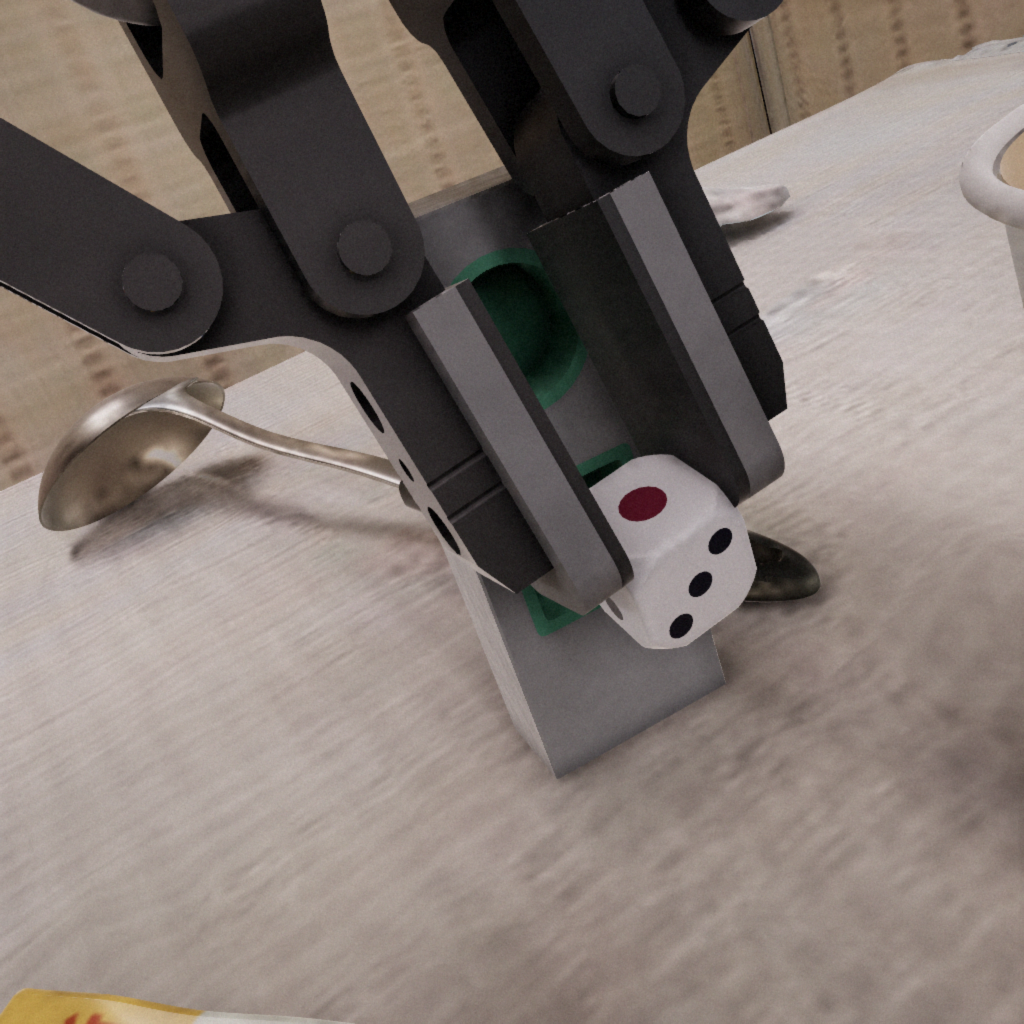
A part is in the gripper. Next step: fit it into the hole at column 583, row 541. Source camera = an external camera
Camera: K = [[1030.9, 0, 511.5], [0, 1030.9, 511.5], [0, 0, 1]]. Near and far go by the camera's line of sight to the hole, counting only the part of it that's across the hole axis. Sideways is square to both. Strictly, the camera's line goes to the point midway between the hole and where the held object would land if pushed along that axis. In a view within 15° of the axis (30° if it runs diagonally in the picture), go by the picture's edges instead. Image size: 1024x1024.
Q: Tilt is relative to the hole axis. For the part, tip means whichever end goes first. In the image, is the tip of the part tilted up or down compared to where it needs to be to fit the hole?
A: up

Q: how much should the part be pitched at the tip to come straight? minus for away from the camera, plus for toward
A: -13.0°

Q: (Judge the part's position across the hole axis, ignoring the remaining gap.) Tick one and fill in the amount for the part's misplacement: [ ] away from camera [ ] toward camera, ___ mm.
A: Toward camera, 11 mm

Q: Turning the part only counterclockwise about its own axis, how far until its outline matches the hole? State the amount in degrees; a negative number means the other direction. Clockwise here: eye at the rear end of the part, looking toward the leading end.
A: -8.0

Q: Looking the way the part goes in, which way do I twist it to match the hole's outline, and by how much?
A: Clockwise, 8.0°

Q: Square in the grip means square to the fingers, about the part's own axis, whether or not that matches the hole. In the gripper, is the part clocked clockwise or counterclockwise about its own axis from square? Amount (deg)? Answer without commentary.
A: counterclockwise, 1.2°

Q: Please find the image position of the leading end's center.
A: (621, 520)

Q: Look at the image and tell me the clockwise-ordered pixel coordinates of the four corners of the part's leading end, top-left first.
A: (551, 511), (655, 439), (684, 529), (588, 598)

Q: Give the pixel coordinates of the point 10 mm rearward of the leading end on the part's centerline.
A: (668, 558)

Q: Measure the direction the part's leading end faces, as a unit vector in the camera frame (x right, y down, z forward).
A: [-0.49, -0.45, 0.75]

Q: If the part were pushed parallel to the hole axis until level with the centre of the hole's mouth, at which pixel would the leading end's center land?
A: (549, 477)

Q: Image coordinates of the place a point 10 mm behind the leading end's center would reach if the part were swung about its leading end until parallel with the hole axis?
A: (661, 545)
